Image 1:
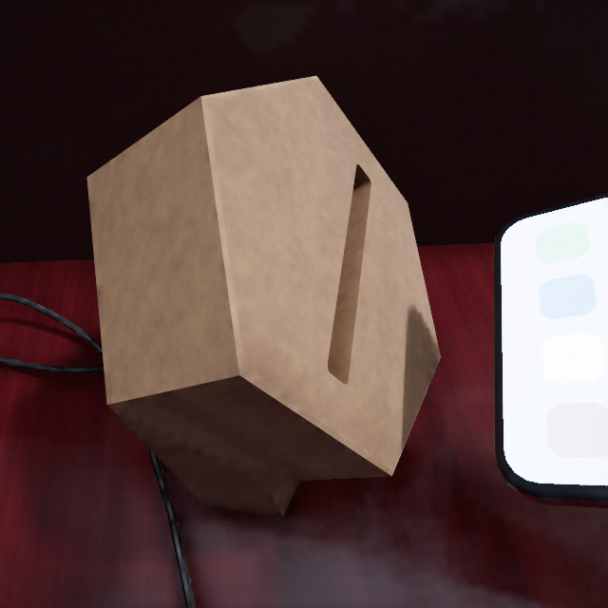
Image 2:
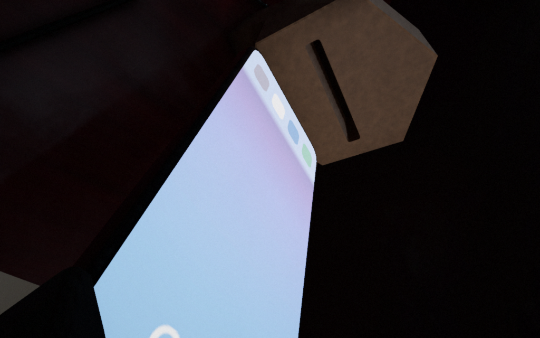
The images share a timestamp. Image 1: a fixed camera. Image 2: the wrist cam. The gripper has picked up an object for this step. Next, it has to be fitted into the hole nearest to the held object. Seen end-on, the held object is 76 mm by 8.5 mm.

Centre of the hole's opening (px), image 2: (335, 96)
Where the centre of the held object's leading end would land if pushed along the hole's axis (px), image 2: (288, 80)
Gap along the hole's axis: 31.9 mm
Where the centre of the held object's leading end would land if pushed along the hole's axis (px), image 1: (386, 365)
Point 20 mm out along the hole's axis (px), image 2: (336, 113)
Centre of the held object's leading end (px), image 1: (497, 343)
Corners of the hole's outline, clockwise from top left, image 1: (357, 162), (371, 181), (347, 386), (326, 370)
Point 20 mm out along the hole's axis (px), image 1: (416, 237)
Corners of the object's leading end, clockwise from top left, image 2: (246, 55), (259, 47), (316, 149), (303, 154)
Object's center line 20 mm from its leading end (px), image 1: (586, 332)
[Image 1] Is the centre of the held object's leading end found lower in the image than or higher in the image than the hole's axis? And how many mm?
Lower, 32.0 mm
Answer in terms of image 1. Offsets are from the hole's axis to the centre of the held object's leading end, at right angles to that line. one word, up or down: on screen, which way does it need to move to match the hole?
up
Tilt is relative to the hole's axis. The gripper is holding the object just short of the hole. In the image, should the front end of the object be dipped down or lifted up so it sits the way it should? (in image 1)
down
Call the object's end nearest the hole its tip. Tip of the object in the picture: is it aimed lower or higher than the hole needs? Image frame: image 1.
higher
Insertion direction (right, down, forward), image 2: [0.13, -0.67, 0.73]
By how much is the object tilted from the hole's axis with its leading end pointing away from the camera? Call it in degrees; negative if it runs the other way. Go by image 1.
1
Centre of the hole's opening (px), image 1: (352, 259)
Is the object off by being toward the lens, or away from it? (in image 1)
Away from the lens, 3.0 mm.
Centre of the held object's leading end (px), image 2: (284, 106)
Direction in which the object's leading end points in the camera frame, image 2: [0.18, -0.63, 0.75]
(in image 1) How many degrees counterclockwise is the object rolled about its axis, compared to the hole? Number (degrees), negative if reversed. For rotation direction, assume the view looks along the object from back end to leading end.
2
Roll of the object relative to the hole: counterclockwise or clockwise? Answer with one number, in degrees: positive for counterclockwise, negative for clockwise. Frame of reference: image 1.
2
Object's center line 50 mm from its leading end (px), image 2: (267, 161)
